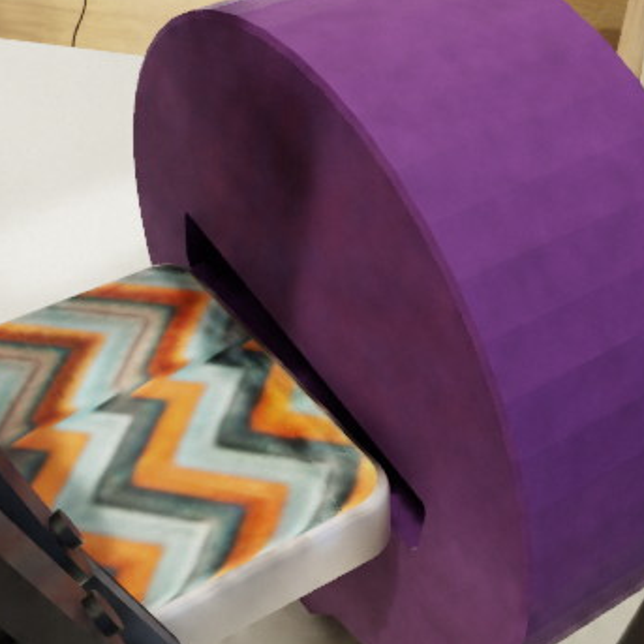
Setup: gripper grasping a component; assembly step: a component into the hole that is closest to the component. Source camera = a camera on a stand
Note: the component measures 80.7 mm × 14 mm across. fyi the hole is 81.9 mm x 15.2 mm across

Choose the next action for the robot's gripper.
Twist the component 11 degrees clockwise, as seen from its rear end. Move the component 1.6 mm toward the top of the picture and 0.9 mm to the near side. Then guide it straight in.
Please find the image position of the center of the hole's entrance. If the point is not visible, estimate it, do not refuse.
x=290, y=368
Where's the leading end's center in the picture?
x=280, y=382
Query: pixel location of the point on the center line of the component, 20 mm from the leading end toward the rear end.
x=184, y=425
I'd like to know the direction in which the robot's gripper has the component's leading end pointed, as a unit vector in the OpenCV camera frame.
[0.85, -0.37, 0.38]
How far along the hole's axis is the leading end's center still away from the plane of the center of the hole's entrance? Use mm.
2.5 mm
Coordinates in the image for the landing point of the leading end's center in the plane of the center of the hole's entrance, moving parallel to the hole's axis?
x=292, y=376
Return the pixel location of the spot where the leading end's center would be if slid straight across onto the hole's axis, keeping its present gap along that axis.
x=278, y=373
